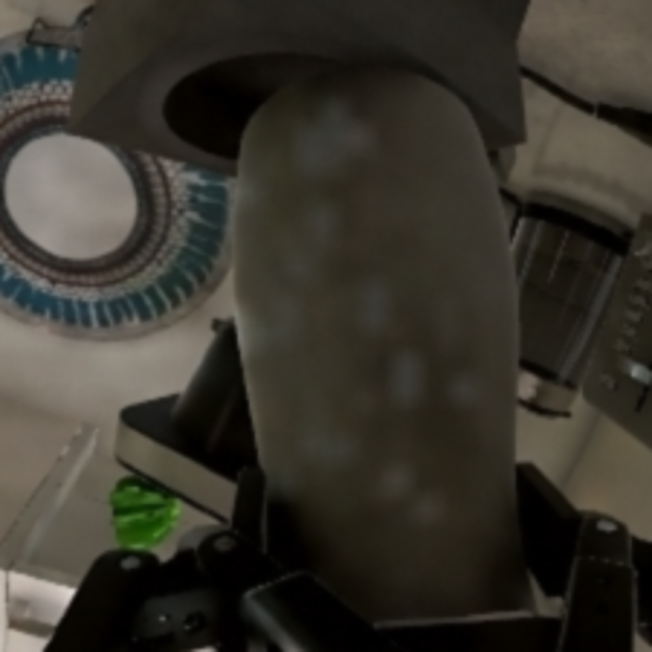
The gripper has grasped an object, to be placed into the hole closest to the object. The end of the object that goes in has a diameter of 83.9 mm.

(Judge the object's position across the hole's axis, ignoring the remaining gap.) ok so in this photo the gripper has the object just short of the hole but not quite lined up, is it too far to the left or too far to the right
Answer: too far to the right
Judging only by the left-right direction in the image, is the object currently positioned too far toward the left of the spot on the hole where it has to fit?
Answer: No
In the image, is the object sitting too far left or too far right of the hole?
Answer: Right
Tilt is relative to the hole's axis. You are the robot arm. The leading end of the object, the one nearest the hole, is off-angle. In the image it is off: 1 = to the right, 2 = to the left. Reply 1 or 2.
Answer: 2
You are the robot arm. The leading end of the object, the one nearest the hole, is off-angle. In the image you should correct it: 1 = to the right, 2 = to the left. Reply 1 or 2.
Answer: 1
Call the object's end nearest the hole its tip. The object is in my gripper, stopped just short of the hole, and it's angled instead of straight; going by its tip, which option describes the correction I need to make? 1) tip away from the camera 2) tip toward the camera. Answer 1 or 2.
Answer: 2
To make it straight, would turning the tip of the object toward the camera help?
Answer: Yes
